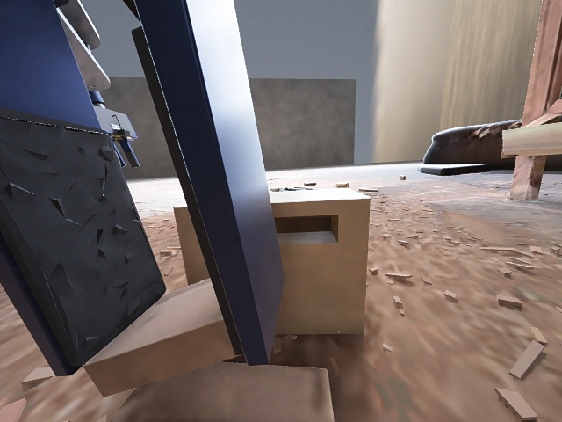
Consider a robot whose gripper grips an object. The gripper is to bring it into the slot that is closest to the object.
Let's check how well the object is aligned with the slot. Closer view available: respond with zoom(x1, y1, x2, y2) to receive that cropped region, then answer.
zoom(70, 112, 380, 422)
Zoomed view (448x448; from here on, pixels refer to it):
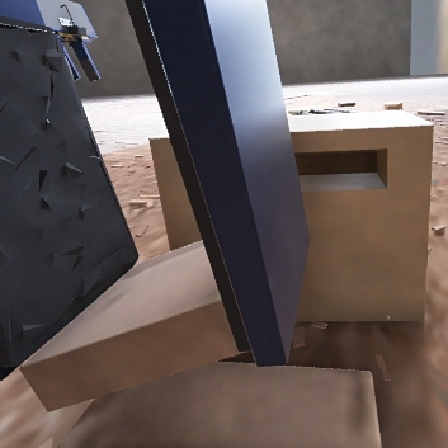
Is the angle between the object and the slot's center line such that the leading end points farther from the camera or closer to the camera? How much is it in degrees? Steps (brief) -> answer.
If it were straight, the object would be seen about 40° from end-on
It's seen about 38° from end-on
Its tail end leans 40 - 38 = 2° closer to the camera, so its leading end points farther from the camera
Answer: 2° farther
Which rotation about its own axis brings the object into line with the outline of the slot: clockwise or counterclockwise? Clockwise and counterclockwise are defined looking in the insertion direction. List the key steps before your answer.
Across its leading end, its midline runs from (201, 239) to (217, 270)
Matched to the slot, that would run from (207, 237) to (211, 271)
So it's rolled about 20° counterclockwise
Answer: Clockwise
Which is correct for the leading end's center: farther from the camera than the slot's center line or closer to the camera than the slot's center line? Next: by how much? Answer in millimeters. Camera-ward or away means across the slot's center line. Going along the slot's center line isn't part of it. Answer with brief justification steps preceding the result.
Leading end at (209, 255), slot at (321, 171)
Gap along the axis ≈ 25.9 mm
Pushed straight in, it lands at (241, 202)
Its miss has a component of 54.6 px farther from the camera
Scale that way ≈ 3.11 px/mm
Offset = 54.6 / 3.11 = 17.6 mm
Answer: 17.6 mm farther
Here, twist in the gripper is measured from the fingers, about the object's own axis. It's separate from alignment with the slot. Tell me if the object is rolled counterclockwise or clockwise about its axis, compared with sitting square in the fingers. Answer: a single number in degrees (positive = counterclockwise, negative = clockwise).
10
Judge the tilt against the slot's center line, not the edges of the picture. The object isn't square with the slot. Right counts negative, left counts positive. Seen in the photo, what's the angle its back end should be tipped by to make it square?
-2°
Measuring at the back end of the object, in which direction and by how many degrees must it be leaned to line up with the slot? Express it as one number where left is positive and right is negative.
-2°
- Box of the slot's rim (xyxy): [256, 148, 387, 193]
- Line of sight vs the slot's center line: 19°
